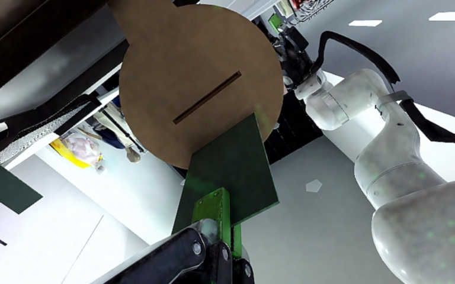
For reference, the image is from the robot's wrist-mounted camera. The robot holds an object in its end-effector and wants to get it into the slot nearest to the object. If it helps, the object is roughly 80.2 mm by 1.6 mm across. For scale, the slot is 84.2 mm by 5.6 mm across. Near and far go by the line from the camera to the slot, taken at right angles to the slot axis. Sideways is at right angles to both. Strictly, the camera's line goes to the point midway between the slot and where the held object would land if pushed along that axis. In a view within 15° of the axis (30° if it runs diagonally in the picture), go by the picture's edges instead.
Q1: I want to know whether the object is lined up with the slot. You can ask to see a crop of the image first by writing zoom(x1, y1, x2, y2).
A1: zoom(140, 40, 340, 240)
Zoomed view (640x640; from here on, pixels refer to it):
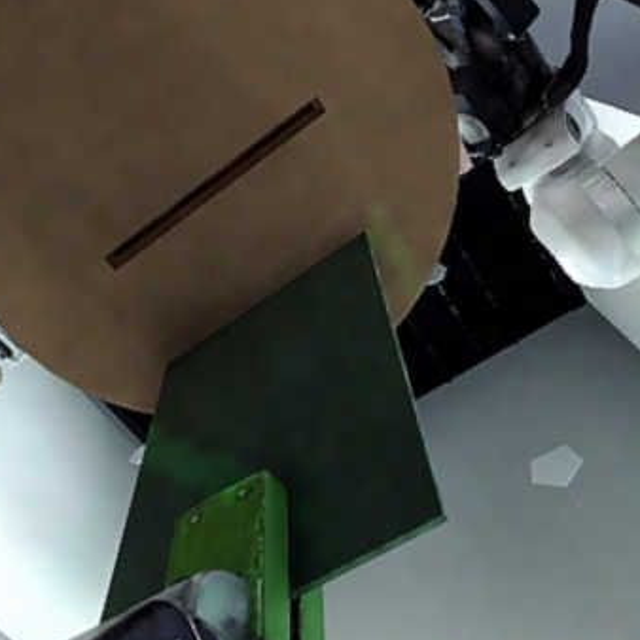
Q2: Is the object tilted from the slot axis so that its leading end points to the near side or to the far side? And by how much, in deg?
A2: near side, 3°
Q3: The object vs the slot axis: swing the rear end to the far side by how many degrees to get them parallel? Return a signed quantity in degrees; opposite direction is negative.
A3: -3
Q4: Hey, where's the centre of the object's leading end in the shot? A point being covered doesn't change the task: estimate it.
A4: (262, 302)
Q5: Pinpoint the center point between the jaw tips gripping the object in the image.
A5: (250, 517)
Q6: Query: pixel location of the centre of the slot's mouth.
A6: (214, 185)
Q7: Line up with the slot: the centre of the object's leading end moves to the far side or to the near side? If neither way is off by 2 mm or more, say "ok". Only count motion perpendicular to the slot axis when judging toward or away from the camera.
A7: near side
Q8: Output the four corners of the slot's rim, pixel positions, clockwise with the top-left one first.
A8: (103, 257), (316, 96), (326, 111), (115, 271)
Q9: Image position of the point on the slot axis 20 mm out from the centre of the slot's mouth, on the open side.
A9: (221, 195)
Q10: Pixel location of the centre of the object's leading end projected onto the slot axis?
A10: (218, 191)
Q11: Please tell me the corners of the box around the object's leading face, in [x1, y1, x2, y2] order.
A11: [166, 230, 367, 367]
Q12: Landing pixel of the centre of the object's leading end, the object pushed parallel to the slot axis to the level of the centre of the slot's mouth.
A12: (256, 290)
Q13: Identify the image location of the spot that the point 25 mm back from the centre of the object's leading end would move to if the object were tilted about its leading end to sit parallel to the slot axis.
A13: (276, 329)
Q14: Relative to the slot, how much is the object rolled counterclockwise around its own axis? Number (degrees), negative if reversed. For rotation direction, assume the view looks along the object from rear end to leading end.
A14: 3
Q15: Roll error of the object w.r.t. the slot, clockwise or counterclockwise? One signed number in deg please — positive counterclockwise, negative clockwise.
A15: 3
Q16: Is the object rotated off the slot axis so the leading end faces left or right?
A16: right
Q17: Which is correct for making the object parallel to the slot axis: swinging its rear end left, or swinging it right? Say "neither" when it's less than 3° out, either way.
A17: right
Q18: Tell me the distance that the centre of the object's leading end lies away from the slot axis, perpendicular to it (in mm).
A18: 38.1 mm
